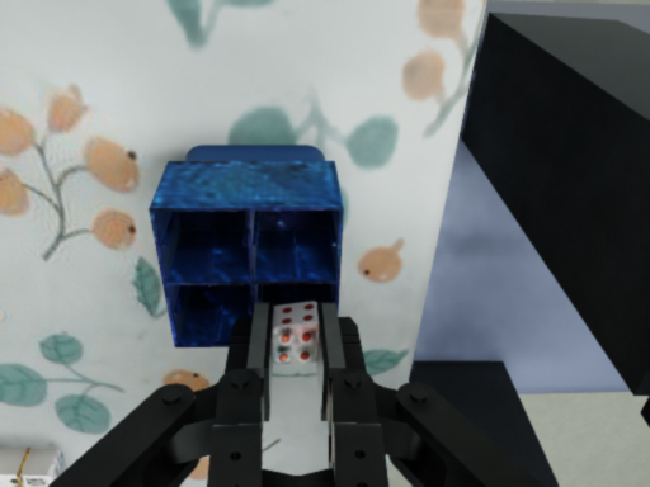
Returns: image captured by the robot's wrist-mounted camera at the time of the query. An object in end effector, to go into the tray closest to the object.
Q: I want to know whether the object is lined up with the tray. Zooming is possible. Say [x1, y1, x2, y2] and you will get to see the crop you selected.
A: [210, 250, 380, 420]
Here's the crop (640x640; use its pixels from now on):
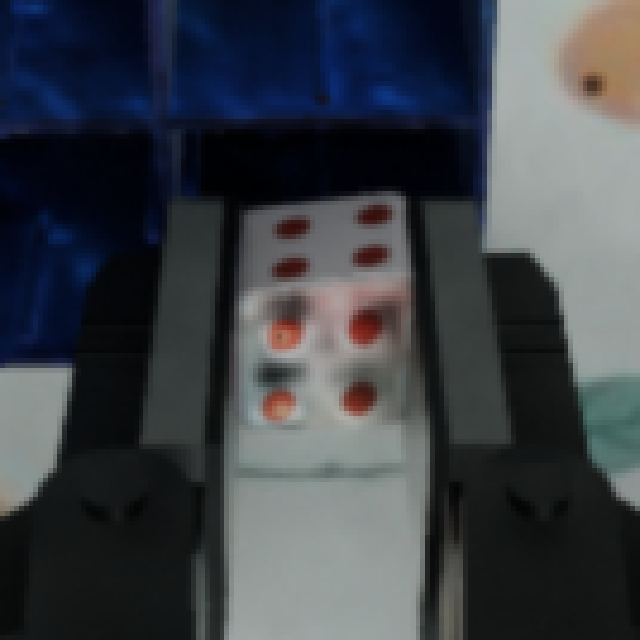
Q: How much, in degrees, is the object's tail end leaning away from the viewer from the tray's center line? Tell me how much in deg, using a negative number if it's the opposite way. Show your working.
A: If it were straight, the object would be seen about 41° from end-on
It's seen about 32° from end-on
Its tail end leans 41 - 32 = 9° toward the viewer, so its leading end points away from the viewer
So: -9
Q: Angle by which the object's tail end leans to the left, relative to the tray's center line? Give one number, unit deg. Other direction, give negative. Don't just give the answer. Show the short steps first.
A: Leading end at [322, 261]
10 mm back along its center line: [324, 319]
If it were straight, that would be at [325, 333]
The difference has a component of 0.2 px to the left
At about 10.77 px/mm, that's 0.2 / 10.77 = 0.0 mm
Its tail end leans asin(0.0 / 10) = 0° that way
So: 0
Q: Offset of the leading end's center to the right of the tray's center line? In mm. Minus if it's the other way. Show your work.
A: Leading end at [322, 261], tray at [323, 245]
Gap along the axis ≈ 2.6 mm
Pushed straight in, it lands at [322, 244]
Its miss has a component of 0.9 px to the left
Scale that way ≈ 10.2 px/mm
Offset = 0.9 / 10.2 = 0.1 mm
So: -0.1
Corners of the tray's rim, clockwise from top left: [169, 131], [476, 126], [464, 350], [180, 357]
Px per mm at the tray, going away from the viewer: 7.8
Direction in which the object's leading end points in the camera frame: [-0.06, -0.42, 0.91]
